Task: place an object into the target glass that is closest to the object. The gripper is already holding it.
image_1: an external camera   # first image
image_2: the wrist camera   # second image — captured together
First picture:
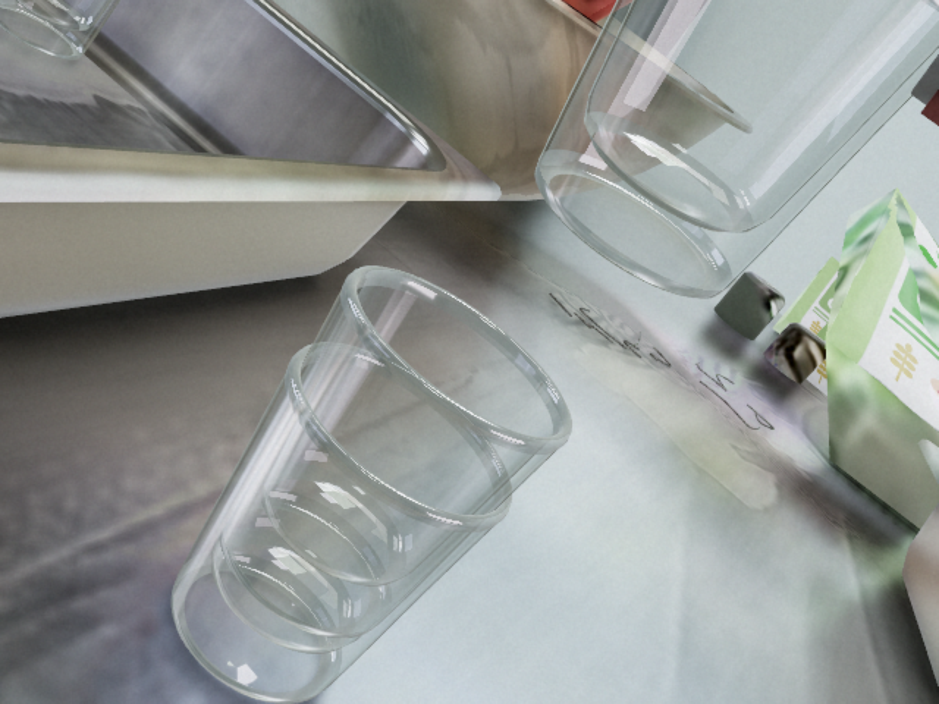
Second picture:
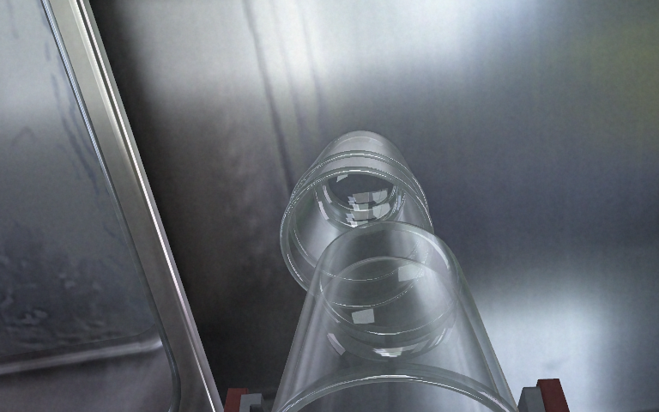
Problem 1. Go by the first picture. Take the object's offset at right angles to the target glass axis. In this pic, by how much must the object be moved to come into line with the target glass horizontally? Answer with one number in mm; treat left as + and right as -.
+11 mm
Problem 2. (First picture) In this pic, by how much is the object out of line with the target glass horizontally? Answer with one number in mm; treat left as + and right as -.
-11 mm
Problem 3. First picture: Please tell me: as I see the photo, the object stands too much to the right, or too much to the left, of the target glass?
Too much to the right
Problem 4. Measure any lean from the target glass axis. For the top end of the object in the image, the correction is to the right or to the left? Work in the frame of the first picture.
right
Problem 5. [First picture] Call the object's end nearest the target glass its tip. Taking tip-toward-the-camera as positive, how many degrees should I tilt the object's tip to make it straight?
10 degrees
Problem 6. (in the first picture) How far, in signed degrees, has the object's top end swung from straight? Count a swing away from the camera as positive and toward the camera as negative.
-10°
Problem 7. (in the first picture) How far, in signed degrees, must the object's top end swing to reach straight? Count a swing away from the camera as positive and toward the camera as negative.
+10°
